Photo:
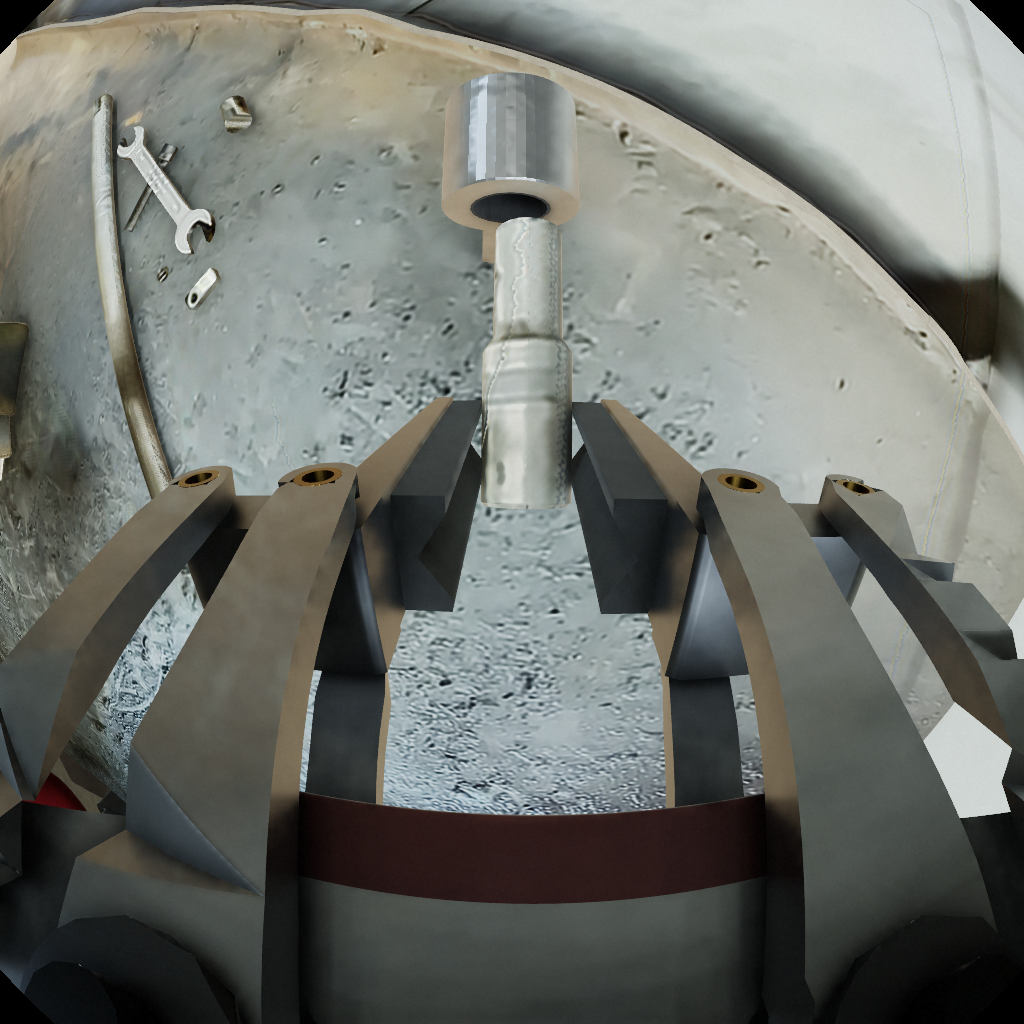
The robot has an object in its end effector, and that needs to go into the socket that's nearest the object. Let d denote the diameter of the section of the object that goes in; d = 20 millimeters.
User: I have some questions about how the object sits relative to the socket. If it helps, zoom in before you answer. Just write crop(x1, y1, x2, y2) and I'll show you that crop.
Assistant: crop(380, 60, 740, 420)
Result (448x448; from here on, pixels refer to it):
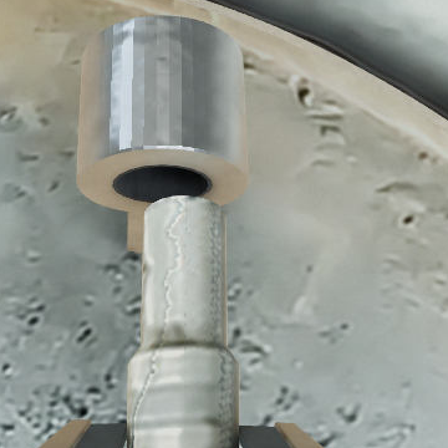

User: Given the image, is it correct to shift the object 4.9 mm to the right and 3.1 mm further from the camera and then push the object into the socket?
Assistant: No. That move goes the wrong way. Tilt the object's rear end 7° further from the camera, pivoting on its leading end. Shift the object 4.9 mm to the left and 3.1 mm further from the camera. Then slide it straight in.

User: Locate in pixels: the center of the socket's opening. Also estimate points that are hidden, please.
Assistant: [162, 185]

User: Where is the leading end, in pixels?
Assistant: [184, 214]

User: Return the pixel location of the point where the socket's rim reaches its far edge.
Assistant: [163, 201]

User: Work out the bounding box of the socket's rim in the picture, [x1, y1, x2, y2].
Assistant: [116, 166, 208, 201]

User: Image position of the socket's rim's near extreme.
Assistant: [161, 166]

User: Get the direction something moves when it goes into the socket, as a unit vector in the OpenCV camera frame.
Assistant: [0.00, -0.98, -0.21]

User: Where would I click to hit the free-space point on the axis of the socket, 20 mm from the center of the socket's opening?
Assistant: [162, 264]

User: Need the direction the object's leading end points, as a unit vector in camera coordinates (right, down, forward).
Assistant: [0.01, -1.00, -0.09]

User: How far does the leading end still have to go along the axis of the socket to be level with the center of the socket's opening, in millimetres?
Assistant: 8.7 mm

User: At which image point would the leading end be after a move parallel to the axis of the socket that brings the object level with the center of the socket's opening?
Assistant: [184, 180]
